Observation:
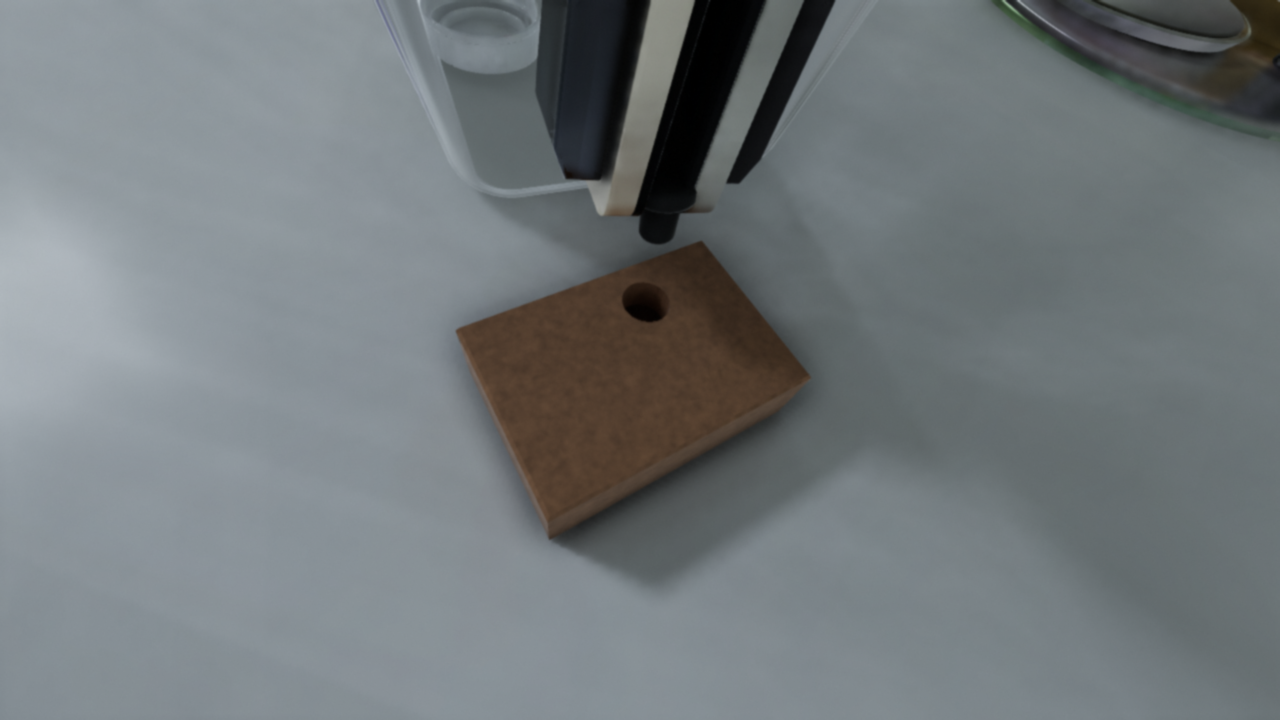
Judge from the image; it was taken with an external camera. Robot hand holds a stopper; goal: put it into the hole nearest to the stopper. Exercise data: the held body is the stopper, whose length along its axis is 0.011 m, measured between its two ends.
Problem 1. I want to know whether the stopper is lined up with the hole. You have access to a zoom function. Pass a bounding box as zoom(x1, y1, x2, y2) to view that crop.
zoom(510, 120, 760, 370)
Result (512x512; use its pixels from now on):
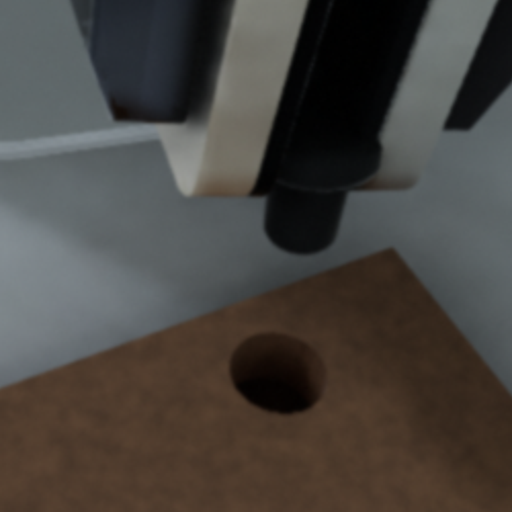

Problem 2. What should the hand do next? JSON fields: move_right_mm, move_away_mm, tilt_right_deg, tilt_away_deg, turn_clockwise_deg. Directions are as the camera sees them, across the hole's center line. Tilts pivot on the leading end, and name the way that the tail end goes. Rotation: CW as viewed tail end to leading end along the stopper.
{"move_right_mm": 1.2, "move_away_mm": -4.7, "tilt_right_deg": 4, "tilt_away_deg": -7, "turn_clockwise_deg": 0}
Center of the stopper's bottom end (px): x=299, y=236
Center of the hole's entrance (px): x=279, y=371
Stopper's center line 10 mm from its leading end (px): x=317, y=125
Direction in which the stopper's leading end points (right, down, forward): [-0.11, 0.60, 0.79]
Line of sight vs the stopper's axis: 52.6°
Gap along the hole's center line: 12 mm
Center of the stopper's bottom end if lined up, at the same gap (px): x=302, y=281
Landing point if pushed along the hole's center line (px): x=276, y=328
